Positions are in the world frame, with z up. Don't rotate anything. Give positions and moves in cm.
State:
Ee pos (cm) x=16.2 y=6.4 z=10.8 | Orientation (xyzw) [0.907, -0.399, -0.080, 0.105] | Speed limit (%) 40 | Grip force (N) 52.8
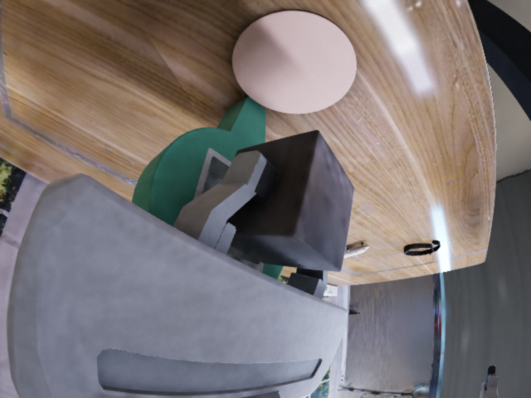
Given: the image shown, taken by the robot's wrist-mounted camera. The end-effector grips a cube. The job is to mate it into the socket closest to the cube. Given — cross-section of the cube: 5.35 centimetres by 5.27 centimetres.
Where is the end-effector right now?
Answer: x=16.2 y=6.4 z=10.8
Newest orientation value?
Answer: [0.907, -0.399, -0.080, 0.105]
